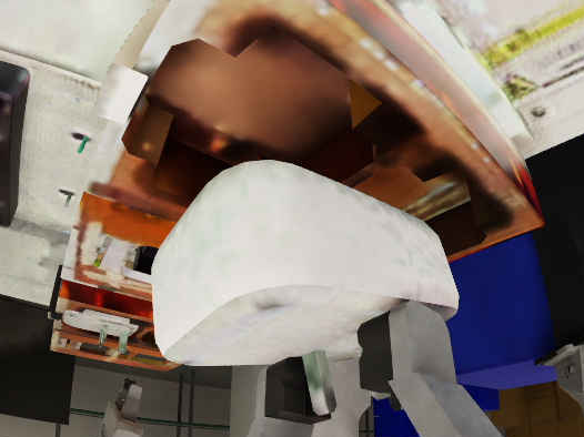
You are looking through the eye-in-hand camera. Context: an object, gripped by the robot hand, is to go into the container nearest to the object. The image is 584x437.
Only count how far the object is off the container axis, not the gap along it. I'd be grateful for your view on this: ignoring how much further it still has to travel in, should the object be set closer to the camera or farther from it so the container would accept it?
farther
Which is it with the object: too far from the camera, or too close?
Too close to the camera, 8.3 mm.
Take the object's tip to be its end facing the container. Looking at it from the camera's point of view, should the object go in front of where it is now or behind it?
behind
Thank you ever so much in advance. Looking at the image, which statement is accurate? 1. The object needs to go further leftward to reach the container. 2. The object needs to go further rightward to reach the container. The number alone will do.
1
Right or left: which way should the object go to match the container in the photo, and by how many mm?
Left, 21.2 mm
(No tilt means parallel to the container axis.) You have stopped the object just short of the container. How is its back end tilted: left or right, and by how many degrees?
Right, 12°
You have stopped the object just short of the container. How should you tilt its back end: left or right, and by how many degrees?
Left, 12°
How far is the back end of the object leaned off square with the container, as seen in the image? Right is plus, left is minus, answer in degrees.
12°
